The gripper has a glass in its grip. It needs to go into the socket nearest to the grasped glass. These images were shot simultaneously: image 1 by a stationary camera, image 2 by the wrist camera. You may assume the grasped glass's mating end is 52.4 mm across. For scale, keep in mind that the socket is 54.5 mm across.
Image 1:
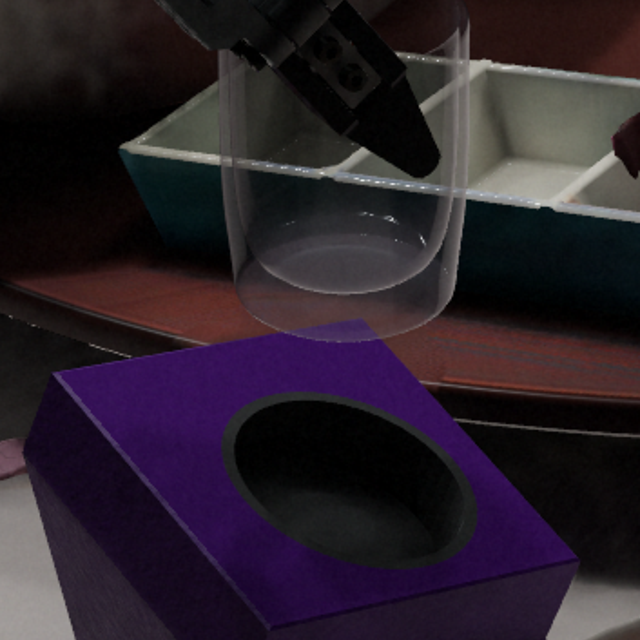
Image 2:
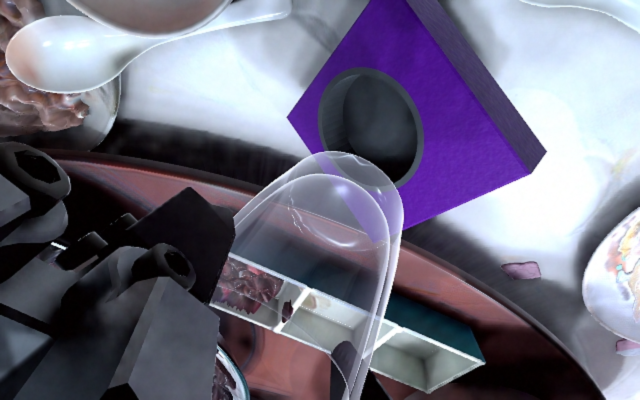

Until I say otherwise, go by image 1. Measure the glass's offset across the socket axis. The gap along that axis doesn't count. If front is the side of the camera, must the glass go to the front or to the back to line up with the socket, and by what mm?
To the front, 13 mm.
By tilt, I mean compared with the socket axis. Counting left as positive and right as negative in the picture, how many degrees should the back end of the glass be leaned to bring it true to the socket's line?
-19.2°
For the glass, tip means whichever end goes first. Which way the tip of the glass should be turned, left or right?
It should be turned to the left.
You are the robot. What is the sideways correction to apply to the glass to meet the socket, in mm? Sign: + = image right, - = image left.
+17 mm
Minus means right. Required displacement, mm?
-17 mm
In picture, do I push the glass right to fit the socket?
Yes
